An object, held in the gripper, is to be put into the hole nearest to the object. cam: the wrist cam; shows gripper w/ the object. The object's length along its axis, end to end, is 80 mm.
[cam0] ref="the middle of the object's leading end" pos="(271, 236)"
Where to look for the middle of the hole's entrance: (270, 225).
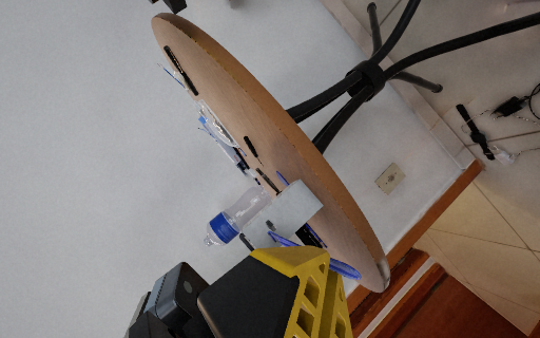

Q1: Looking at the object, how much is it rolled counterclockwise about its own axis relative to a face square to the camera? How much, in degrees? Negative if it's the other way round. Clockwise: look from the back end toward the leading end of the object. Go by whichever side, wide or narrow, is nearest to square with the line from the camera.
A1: -22
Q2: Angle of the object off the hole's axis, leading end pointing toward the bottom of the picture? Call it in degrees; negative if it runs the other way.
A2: -6
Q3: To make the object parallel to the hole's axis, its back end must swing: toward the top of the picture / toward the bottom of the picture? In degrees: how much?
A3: Up, 6°
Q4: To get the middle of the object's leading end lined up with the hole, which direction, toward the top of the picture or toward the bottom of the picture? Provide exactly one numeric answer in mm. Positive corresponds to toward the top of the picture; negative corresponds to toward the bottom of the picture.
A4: 4.0
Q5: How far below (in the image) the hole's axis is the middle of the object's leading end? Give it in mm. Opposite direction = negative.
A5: 4.0
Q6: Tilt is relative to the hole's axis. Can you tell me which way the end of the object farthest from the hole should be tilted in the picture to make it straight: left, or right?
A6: Left
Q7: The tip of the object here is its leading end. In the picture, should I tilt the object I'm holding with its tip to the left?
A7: No
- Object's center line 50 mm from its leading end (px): (314, 256)
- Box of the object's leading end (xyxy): [266, 230, 276, 242]
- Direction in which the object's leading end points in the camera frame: [-0.52, 0.03, 0.85]
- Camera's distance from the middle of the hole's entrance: 20.7 cm
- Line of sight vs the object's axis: 35°
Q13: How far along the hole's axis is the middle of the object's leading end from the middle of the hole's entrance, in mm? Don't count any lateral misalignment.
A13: Hard to tell from nearly end-on: about 28 to 50 mm. A side view would help.
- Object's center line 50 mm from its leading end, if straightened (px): (278, 251)
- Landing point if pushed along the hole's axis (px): (268, 230)
